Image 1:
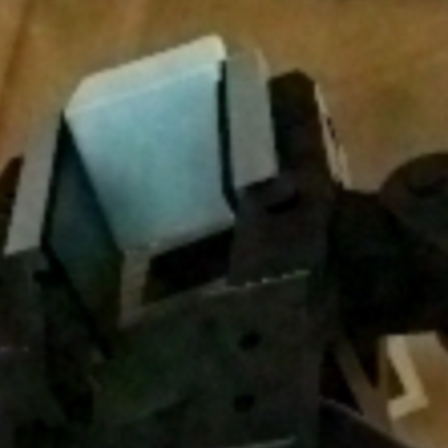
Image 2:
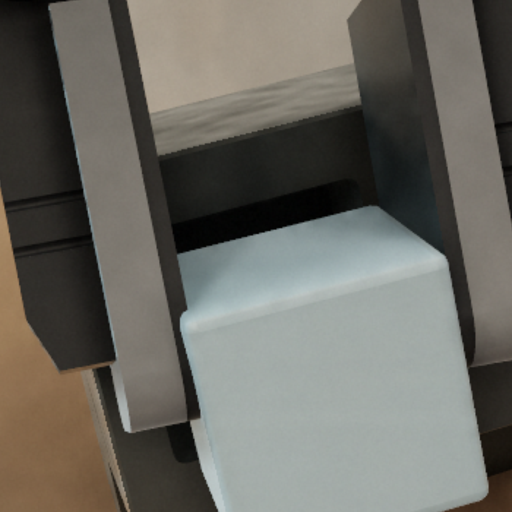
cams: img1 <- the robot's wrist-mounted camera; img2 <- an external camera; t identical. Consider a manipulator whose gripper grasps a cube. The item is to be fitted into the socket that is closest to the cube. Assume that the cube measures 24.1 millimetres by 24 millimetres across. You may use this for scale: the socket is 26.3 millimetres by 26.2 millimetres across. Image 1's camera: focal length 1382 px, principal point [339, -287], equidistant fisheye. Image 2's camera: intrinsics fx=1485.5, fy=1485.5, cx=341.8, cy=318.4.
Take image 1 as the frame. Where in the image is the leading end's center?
[197, 210]
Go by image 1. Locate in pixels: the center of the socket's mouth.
[221, 253]
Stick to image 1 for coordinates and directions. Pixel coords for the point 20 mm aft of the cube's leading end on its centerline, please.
[152, 94]
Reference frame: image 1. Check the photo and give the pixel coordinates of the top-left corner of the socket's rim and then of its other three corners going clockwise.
[150, 256], [296, 202], [301, 247], [138, 308]
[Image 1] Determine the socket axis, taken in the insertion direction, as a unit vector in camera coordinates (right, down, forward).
[0.37, 0.93, -0.06]
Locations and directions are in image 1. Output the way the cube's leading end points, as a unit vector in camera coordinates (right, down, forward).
[0.33, 0.94, -0.04]
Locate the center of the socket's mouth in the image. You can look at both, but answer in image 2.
[265, 322]
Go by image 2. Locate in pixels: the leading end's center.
[289, 340]
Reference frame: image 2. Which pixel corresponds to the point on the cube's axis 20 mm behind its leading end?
[333, 400]
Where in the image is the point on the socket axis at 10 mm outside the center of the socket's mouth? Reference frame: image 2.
[288, 349]
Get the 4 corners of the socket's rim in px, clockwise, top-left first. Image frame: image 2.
[118, 238], [357, 175], [400, 399], [176, 466]
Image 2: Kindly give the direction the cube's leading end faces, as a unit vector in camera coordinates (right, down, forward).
[-0.23, -0.26, 0.94]
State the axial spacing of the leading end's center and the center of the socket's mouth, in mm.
8.0 mm
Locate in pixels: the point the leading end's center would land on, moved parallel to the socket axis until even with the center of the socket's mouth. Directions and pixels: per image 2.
[271, 319]
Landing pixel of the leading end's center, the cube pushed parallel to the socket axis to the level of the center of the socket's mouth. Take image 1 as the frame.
[217, 255]
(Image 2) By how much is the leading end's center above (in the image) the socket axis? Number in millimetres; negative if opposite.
0.3
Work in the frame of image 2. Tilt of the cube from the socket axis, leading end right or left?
Right
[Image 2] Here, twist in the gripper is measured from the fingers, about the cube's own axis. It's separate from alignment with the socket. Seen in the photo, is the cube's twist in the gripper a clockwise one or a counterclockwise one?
It's a counterclockwise twist.
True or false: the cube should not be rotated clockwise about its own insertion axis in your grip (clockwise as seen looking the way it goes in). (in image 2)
False
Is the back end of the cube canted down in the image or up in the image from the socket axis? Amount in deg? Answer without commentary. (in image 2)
Up, 1 degree
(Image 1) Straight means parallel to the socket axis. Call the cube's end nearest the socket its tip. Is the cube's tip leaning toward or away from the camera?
It's leaning away from the camera.
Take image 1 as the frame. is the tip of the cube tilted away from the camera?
yes
